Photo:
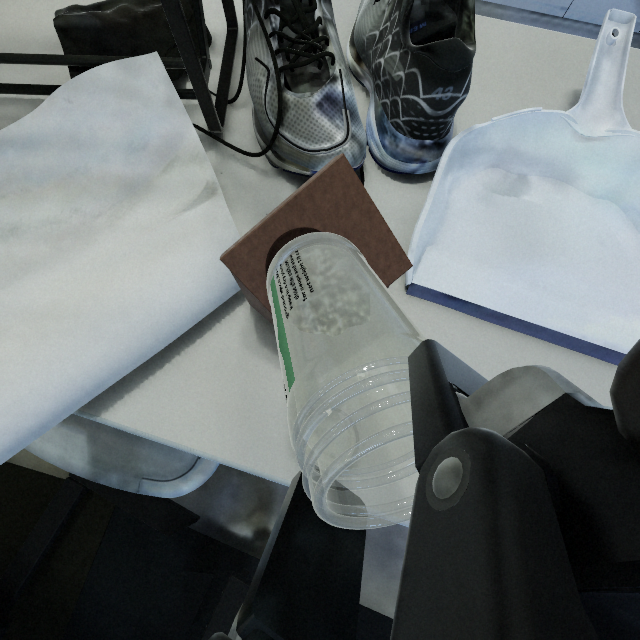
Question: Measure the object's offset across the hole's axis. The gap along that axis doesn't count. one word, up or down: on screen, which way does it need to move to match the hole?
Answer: down

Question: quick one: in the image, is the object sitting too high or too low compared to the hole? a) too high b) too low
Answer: a

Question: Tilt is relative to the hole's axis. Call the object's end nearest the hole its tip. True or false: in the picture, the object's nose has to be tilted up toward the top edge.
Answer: False

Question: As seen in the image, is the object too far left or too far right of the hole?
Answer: Too far left

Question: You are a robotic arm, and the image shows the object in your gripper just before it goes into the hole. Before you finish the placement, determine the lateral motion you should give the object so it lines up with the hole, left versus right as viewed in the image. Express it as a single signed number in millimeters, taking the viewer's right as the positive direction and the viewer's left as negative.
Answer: +4 mm

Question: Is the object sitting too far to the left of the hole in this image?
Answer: Yes
